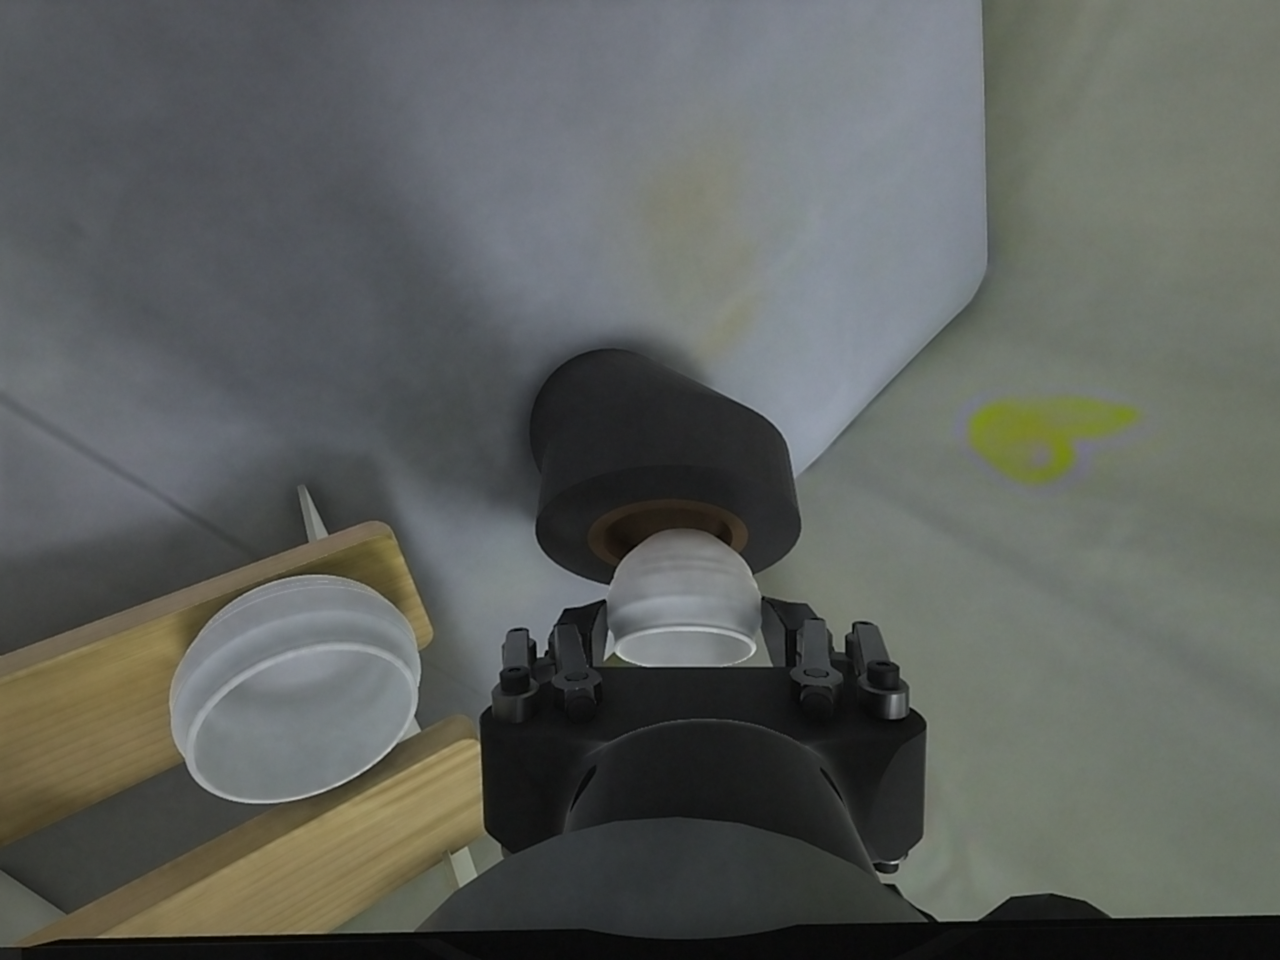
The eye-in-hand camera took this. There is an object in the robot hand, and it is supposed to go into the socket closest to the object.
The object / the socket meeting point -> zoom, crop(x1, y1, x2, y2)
crop(530, 430, 810, 710)
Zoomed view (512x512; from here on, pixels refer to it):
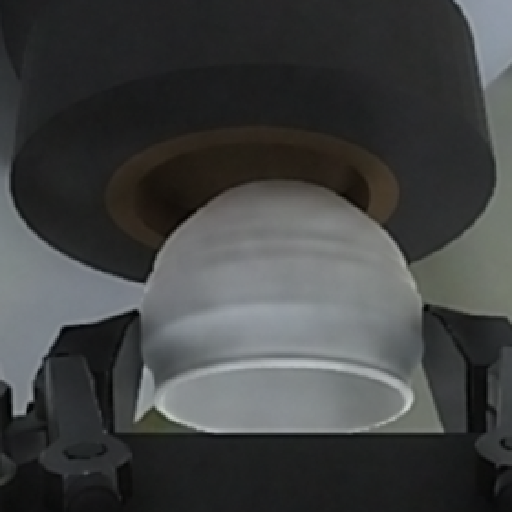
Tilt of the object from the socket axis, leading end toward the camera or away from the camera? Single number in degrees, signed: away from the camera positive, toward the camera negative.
-1
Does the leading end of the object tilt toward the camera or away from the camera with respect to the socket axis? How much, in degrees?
Toward, 1 deg
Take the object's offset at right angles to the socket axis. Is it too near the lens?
Yes
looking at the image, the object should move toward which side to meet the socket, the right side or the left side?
the left side
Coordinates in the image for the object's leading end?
[277, 210]
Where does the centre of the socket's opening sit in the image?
[251, 203]
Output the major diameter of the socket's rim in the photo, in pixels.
238 px
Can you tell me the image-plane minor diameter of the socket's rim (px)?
111 px
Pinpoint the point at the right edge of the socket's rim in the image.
[370, 199]
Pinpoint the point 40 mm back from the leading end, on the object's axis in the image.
[281, 382]
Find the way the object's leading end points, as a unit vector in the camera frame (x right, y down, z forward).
[0.02, -0.84, 0.54]
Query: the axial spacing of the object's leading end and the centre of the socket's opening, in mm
4.0 mm
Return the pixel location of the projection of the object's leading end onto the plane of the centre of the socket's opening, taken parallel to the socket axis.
[276, 194]
